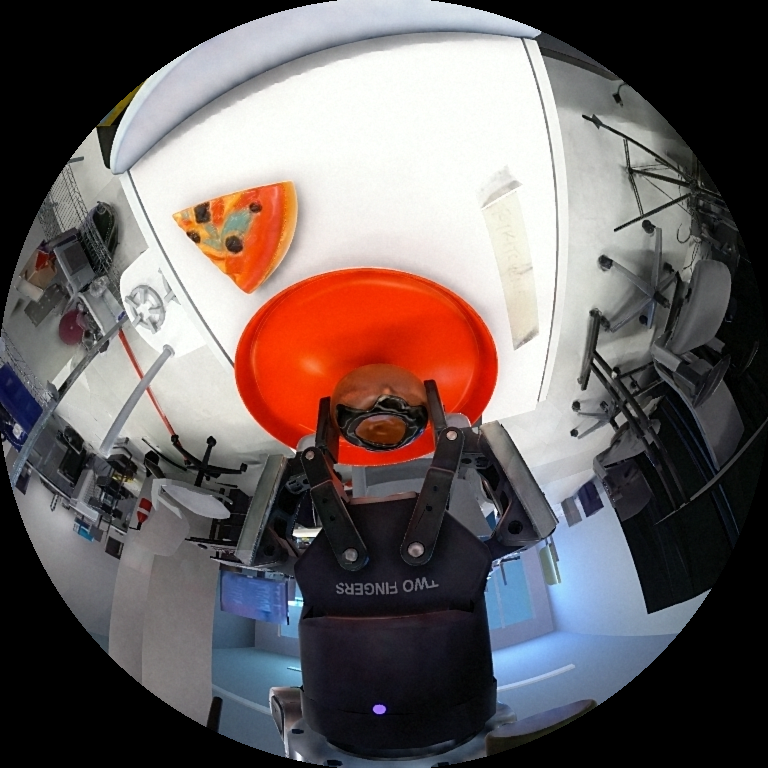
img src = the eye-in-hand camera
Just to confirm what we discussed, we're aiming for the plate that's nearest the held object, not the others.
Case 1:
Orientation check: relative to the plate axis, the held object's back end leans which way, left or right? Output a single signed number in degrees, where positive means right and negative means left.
0
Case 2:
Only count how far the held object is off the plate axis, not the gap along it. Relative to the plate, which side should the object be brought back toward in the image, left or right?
Left
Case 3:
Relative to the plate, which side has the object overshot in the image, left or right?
Right
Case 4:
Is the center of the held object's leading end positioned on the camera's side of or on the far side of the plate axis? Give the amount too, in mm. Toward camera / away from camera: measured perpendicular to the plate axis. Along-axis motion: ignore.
9.6 mm to the camera's side
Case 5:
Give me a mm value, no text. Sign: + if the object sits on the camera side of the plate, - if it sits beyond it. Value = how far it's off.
9.6
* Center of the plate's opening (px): (366, 399)
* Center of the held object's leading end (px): (379, 397)
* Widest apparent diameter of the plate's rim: 257 px
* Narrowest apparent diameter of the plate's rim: 193 px
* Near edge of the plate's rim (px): (360, 268)
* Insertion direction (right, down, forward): [-0.05, -0.68, 0.73]
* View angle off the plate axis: 46°
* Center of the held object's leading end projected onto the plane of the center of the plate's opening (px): (378, 388)
